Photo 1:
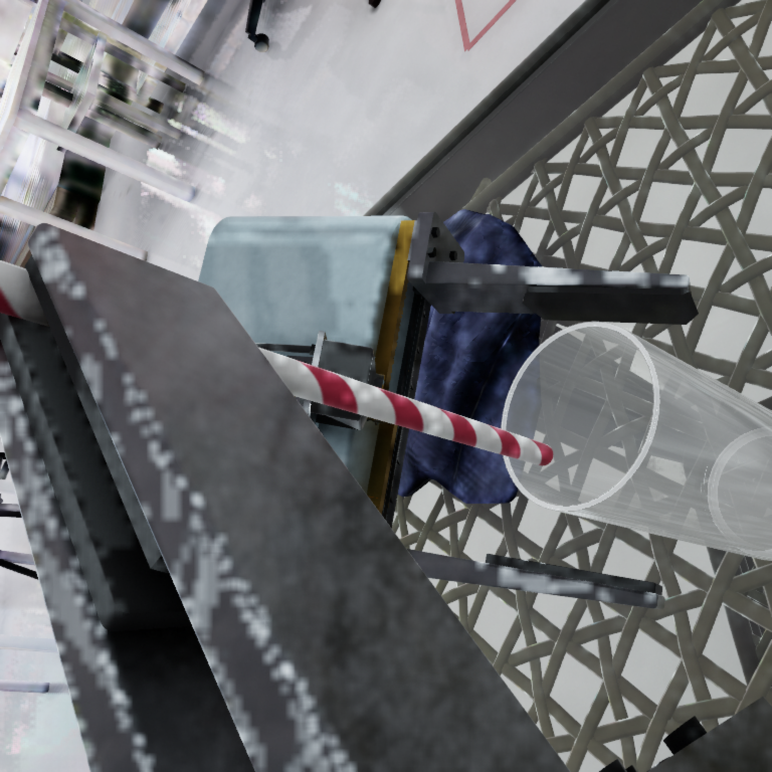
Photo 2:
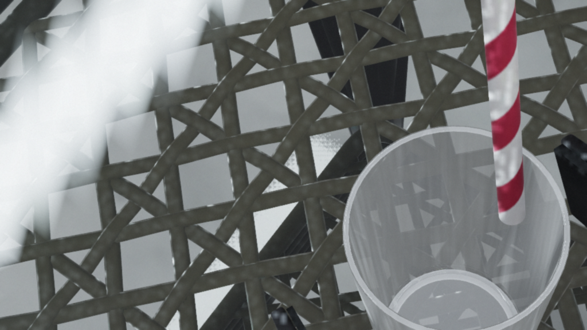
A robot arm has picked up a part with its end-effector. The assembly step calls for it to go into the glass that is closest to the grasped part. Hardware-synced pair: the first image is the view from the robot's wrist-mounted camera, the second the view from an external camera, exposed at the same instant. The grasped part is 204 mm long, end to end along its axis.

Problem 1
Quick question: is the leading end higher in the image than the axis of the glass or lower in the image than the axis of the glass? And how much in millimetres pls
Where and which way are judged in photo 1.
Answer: lower, 14.3 mm
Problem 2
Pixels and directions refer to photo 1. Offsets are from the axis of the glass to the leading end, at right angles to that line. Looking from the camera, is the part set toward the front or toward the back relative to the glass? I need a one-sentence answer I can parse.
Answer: It is set toward the back.
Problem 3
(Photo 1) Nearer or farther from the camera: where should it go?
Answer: nearer
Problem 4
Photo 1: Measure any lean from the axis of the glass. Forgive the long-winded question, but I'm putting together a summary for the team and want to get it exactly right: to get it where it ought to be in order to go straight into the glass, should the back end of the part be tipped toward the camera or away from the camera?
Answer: Away
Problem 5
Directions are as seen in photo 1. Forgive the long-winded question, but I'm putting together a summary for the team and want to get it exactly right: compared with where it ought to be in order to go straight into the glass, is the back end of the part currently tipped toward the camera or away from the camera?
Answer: Toward
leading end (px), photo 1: (543, 454)
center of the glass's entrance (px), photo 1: (571, 413)
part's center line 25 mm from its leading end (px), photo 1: (502, 442)
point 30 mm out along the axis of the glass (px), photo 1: (500, 386)
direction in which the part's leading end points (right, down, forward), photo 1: [0.60, 0.21, 0.77]
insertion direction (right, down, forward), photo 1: [0.78, 0.27, 0.56]
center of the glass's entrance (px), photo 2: (454, 225)
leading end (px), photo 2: (512, 214)
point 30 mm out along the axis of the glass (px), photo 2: (455, 180)
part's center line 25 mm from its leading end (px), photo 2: (507, 150)
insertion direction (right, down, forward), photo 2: [0.15, 0.40, 0.90]
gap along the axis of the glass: 3.0 mm
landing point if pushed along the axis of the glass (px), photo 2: (511, 218)
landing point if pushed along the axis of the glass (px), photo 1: (549, 457)
